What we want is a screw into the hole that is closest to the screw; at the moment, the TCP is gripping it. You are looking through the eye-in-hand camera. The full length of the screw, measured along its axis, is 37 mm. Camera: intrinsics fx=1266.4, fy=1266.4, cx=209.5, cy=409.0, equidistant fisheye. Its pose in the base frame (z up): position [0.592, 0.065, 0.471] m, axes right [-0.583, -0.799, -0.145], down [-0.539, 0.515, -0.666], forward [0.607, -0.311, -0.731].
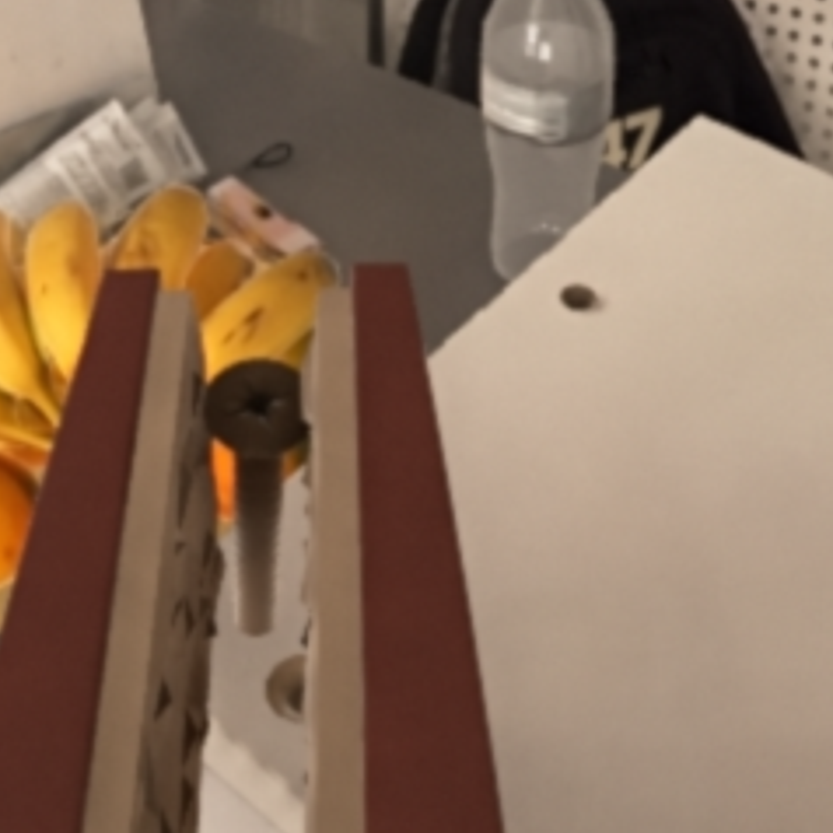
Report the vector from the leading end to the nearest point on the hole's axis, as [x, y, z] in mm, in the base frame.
[0.0, -4.0, 0.0]
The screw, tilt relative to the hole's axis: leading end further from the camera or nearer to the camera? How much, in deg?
Further, 9°
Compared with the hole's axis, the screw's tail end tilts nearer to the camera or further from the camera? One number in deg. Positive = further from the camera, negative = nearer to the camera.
-9
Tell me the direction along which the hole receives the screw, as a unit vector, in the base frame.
[0.00, 0.00, -1.00]
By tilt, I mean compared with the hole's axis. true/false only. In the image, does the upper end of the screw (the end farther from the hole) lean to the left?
false
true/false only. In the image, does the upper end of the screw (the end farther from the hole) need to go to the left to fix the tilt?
true
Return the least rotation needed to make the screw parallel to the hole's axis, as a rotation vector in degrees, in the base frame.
[0, 11, 0]
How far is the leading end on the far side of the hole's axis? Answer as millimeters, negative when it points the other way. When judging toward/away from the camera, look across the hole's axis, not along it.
-1.9
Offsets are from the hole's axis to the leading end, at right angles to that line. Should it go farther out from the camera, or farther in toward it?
Farther out from the camera, 1.9 mm.
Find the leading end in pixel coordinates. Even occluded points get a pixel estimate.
(255, 640)
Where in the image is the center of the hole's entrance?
(304, 687)
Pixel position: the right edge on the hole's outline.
(338, 681)
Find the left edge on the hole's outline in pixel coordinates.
(270, 694)
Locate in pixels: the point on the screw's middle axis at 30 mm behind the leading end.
(258, 459)
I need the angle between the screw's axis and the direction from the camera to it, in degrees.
23°
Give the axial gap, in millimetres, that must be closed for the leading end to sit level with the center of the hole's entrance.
13.2 mm
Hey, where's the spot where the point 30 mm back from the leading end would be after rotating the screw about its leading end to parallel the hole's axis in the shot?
(203, 409)
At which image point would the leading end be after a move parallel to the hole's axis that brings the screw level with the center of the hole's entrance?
(271, 711)
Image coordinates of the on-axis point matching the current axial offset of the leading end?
(291, 614)
